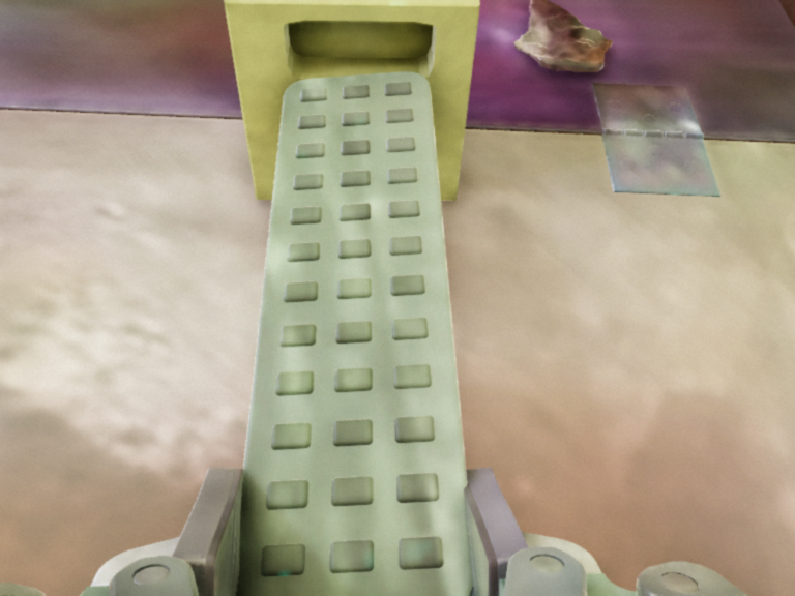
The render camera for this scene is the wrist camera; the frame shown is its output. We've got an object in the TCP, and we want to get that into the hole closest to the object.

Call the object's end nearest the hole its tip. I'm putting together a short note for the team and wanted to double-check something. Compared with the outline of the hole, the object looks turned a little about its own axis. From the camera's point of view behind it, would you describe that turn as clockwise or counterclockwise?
Counterclockwise

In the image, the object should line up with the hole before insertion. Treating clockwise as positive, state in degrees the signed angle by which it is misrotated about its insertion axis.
-5°

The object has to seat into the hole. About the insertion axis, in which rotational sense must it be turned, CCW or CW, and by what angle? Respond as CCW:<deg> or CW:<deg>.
CW:5

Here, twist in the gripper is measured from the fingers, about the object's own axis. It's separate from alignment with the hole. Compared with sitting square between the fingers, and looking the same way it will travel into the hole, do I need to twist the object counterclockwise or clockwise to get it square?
clockwise

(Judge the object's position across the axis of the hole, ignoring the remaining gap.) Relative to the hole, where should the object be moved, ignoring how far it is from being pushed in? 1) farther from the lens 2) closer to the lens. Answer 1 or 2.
2

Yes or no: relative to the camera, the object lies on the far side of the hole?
Yes
